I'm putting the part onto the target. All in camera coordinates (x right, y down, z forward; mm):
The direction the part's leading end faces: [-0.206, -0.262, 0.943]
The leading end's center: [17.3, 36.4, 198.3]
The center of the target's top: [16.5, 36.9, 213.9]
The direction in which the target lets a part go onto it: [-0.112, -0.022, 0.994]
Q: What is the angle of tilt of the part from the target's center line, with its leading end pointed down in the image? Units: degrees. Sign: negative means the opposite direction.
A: -14
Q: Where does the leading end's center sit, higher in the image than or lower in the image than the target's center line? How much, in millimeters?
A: 0.9 mm higher
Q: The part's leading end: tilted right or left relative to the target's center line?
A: left
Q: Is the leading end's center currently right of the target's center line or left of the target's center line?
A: left
